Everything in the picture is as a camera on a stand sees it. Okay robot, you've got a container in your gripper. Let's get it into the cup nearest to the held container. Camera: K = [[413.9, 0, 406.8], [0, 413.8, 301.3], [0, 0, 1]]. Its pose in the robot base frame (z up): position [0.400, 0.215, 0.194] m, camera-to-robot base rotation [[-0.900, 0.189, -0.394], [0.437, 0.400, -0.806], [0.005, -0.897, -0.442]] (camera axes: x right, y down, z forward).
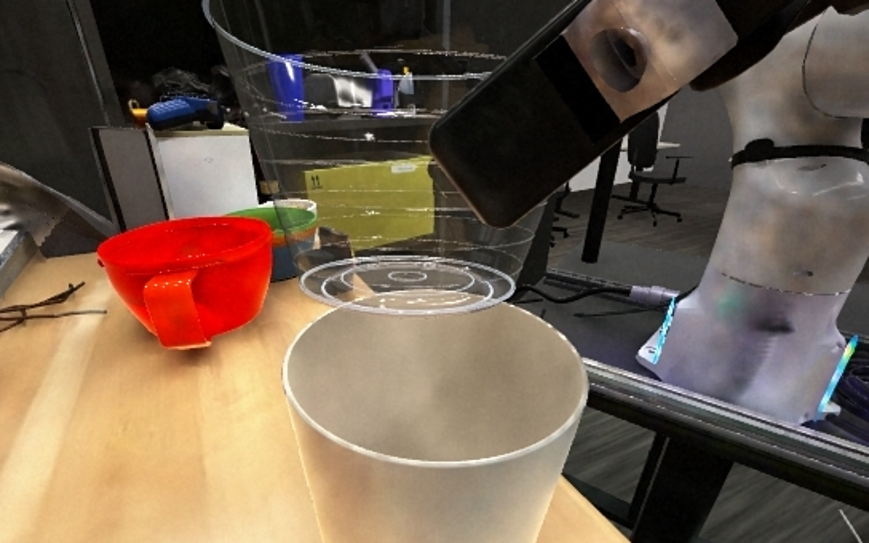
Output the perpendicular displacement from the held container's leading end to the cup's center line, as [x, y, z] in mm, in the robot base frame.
[-8.7, 0.5, 0.0]

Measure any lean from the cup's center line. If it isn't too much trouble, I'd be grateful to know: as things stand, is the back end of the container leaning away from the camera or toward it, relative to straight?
Away

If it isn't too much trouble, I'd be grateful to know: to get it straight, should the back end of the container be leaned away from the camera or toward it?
Toward

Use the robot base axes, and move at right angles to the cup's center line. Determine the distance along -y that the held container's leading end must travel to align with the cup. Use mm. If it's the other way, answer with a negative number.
0

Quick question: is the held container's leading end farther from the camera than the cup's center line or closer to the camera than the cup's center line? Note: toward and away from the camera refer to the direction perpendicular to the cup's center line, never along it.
Closer

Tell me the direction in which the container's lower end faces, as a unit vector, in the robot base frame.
[0.07, 0.13, -0.99]

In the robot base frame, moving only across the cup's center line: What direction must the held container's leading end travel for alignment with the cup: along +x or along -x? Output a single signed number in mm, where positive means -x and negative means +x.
9

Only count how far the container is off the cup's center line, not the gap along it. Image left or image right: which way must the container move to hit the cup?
Image right
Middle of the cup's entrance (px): (431, 350)
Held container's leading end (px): (408, 287)
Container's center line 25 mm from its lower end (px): (409, 202)
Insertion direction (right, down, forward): [-0.01, 0.90, 0.44]
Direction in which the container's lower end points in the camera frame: [-0.01, 0.95, 0.30]
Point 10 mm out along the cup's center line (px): (432, 324)
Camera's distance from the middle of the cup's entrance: 14.0 cm
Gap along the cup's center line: 25 mm
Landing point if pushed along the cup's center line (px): (407, 356)
